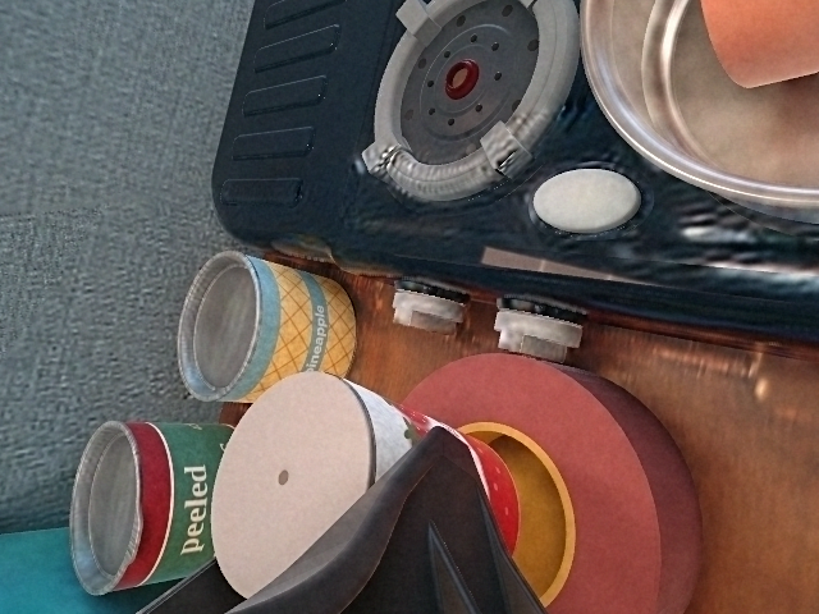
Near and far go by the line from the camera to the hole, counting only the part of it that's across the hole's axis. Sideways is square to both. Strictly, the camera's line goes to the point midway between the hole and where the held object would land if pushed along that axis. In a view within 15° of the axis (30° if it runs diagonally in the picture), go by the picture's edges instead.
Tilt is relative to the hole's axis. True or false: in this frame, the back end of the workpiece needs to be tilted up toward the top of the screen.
False

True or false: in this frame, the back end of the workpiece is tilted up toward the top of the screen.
True

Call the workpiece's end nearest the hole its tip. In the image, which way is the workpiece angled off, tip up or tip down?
Tip down

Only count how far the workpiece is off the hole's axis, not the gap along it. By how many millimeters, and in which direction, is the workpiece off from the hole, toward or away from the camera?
5.3 mm away from the camera

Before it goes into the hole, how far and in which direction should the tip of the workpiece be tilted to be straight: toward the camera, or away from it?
7° toward the camera

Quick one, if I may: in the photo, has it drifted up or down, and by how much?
Up, 2.0 mm

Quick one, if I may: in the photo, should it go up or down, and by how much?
Down, 2.0 mm

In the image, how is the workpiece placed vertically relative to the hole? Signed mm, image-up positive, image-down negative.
+2.0 mm
